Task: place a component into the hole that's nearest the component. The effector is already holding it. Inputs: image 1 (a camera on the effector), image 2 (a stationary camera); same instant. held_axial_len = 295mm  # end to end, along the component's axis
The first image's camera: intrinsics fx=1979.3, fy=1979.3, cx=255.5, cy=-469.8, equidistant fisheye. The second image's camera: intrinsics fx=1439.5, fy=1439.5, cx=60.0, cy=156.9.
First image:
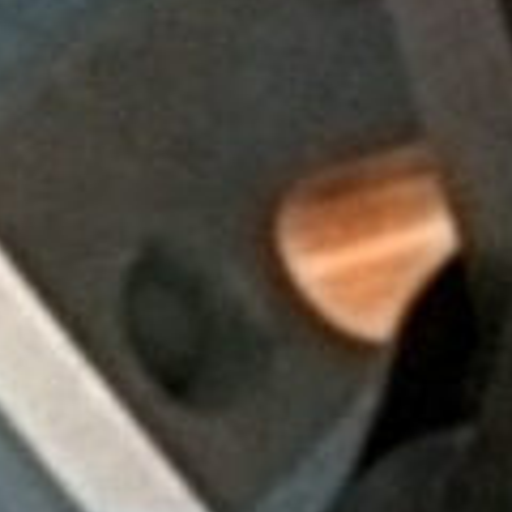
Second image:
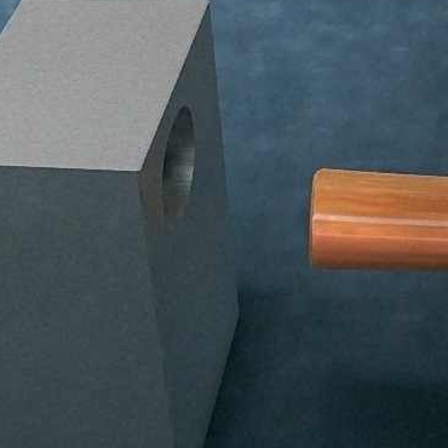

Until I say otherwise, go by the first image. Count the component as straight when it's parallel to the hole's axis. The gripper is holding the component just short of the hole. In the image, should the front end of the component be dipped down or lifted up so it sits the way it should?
up
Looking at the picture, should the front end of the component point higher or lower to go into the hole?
higher
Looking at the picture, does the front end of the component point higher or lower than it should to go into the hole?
lower
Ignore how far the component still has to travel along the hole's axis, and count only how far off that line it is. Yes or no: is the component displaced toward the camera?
No
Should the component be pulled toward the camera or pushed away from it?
pulled
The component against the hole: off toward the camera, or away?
away
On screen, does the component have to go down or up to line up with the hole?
Down
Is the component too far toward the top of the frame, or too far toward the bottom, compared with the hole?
Too far toward the top
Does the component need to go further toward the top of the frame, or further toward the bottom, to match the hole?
Further toward the bottom
